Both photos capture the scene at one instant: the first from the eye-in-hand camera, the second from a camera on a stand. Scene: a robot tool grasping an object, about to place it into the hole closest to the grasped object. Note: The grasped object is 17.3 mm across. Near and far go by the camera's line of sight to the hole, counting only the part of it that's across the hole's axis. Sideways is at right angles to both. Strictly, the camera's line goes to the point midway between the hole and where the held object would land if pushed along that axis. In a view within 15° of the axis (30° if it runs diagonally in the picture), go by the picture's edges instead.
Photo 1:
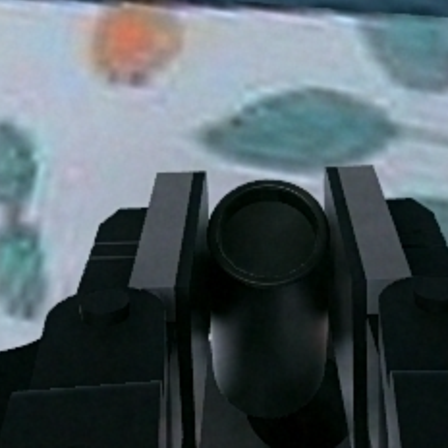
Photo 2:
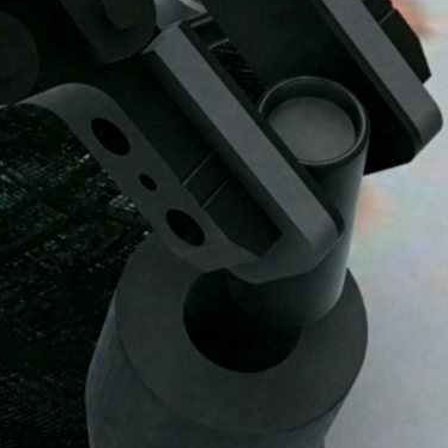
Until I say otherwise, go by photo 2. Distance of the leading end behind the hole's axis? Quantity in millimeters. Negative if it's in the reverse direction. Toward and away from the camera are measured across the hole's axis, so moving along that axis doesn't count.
4.5
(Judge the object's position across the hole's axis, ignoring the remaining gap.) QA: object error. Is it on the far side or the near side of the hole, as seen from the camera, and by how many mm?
Far side, 4.5 mm
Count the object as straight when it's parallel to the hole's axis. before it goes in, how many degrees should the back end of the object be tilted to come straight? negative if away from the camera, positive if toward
+3°
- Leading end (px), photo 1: (269,363)
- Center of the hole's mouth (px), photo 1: (301,401)
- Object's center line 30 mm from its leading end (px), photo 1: (268,266)
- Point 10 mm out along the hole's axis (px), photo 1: (303,365)
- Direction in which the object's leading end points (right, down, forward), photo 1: [-0.01, 0.69, 0.73]
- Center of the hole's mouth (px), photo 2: (243,316)
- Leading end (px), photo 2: (284,276)
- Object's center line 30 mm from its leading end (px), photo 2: (305,160)
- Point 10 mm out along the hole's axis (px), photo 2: (255,287)
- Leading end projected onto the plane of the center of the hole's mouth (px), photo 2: (273,301)
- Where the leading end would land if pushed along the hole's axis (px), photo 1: (268,392)
